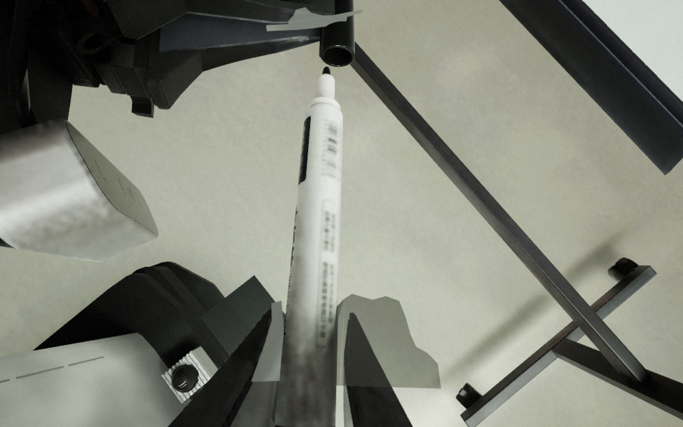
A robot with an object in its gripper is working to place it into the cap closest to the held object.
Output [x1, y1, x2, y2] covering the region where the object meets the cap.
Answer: [270, 30, 400, 160]
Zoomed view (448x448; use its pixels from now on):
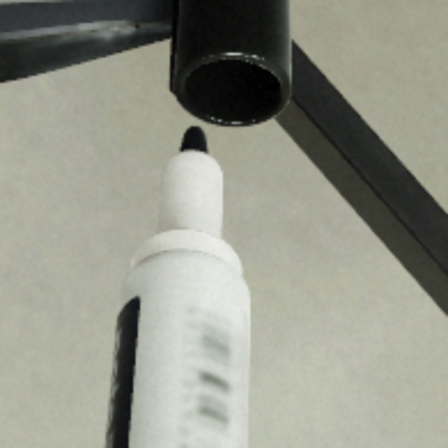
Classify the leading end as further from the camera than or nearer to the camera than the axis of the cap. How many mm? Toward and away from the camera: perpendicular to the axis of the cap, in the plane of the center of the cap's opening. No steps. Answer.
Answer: 4.1 mm further
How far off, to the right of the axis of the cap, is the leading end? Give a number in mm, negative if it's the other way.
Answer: -4.4
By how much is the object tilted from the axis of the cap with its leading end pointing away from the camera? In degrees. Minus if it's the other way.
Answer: 15
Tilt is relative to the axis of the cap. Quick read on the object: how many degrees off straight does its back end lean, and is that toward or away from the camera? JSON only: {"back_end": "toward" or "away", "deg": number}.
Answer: {"back_end": "toward", "deg": 15}
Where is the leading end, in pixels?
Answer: (195, 128)
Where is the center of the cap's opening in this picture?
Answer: (232, 93)
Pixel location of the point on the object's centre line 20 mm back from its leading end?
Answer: (188, 251)
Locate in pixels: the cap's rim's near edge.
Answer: (234, 61)
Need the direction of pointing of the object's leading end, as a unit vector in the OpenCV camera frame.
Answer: [0.02, -0.90, 0.44]
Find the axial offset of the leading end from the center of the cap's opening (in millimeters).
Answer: 2.3
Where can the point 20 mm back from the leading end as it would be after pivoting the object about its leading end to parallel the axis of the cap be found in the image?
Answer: (190, 279)
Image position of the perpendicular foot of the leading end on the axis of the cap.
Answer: (231, 110)
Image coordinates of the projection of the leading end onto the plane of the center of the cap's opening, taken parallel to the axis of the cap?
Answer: (195, 111)
